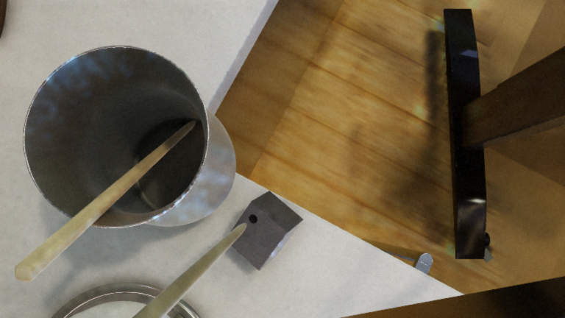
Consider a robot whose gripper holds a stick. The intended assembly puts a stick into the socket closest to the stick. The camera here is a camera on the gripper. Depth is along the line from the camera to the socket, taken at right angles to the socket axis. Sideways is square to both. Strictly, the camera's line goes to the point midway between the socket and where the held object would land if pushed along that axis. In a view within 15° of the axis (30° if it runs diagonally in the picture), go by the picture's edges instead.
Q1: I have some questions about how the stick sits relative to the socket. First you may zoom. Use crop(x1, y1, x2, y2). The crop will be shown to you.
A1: crop(190, 180, 290, 280)
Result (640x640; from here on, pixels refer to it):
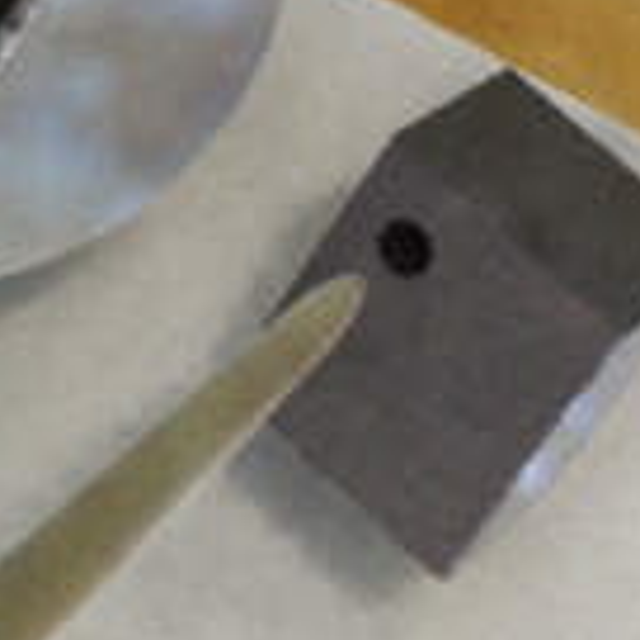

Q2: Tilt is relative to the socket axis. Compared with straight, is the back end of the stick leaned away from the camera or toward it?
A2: Toward the camera

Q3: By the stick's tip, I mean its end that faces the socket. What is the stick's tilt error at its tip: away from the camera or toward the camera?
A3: The tip is off by 20.4° away from the camera.

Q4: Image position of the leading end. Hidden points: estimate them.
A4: [353, 285]

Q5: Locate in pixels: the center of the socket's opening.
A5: [405, 248]

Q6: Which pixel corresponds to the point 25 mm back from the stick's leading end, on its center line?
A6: [307, 330]

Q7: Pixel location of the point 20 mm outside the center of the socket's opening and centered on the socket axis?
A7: [313, 309]

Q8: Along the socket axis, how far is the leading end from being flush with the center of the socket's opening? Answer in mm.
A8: 12.4 mm

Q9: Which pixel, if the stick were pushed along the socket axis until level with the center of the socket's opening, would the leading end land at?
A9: [408, 249]

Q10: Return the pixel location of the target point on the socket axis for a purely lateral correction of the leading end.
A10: [349, 285]
